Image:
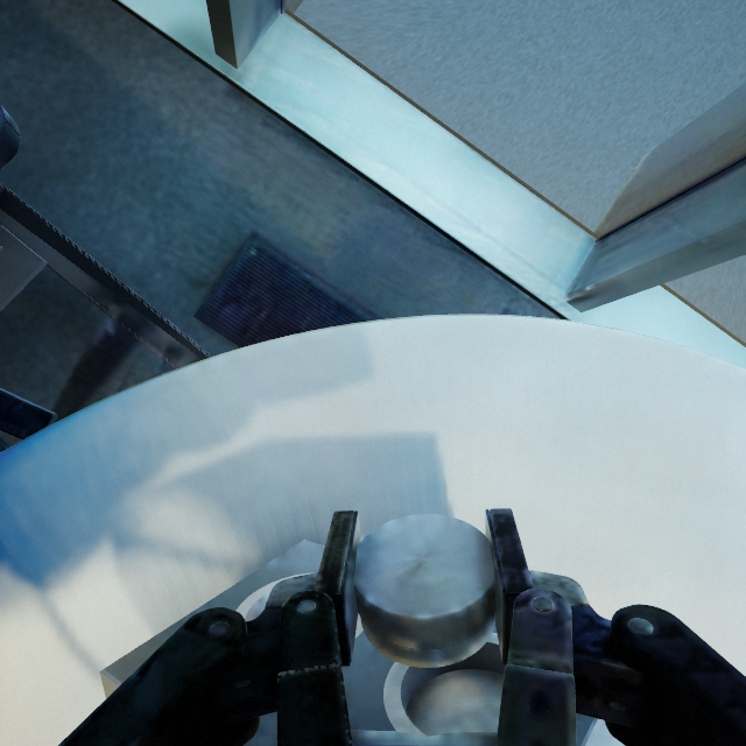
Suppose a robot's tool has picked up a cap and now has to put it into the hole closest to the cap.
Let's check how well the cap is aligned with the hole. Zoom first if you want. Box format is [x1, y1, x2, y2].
[270, 336, 680, 746]
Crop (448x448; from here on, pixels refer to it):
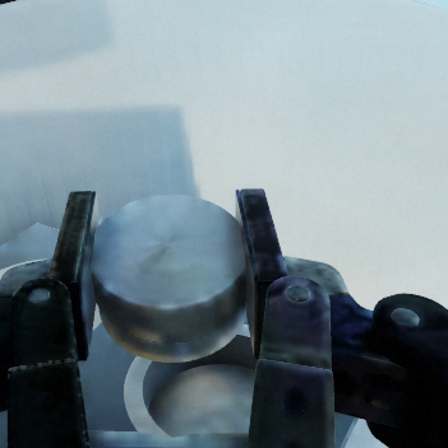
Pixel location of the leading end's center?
(172, 298)
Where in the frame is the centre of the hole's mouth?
(221, 385)
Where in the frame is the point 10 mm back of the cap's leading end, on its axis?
(169, 268)
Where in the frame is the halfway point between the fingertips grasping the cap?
(166, 220)
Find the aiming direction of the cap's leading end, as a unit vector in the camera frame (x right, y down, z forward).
[0.11, 0.90, 0.41]
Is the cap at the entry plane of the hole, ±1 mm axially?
No
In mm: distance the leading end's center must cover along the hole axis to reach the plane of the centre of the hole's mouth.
24.8 mm
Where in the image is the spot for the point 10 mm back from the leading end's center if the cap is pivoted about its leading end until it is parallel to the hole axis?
(169, 263)
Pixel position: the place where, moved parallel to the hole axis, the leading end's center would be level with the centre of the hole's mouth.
(179, 380)
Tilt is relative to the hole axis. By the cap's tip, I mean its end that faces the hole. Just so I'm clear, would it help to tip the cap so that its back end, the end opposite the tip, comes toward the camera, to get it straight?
No
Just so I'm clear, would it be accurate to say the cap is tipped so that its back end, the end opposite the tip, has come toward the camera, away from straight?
Yes
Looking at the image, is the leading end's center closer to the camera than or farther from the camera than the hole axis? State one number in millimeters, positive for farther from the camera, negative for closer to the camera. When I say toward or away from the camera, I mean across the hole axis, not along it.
2.3
